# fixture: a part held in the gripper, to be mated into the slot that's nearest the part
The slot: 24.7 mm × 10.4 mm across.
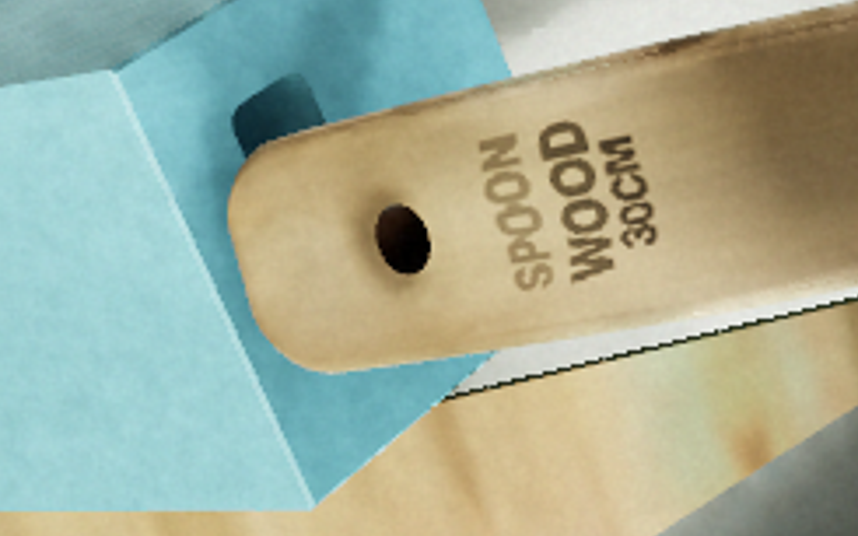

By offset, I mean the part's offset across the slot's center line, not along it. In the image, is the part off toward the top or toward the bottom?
Bottom

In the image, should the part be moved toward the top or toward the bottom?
Top

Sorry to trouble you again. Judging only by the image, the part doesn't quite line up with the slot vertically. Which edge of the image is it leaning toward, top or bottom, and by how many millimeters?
Bottom, 4.6 mm

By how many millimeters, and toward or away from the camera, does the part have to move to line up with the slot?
8.8 mm away from the camera.

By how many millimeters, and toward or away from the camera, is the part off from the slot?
8.8 mm toward the camera.

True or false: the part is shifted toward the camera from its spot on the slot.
True

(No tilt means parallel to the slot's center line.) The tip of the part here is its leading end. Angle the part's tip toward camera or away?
away

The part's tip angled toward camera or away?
toward

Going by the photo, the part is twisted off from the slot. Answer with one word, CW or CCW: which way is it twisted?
CW

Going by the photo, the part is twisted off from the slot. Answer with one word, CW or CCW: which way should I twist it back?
CCW

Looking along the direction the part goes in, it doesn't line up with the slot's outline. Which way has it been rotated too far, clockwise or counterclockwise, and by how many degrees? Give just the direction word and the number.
clockwise 14

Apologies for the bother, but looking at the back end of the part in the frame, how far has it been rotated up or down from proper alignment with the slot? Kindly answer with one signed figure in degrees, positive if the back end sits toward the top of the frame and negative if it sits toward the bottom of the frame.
+5°
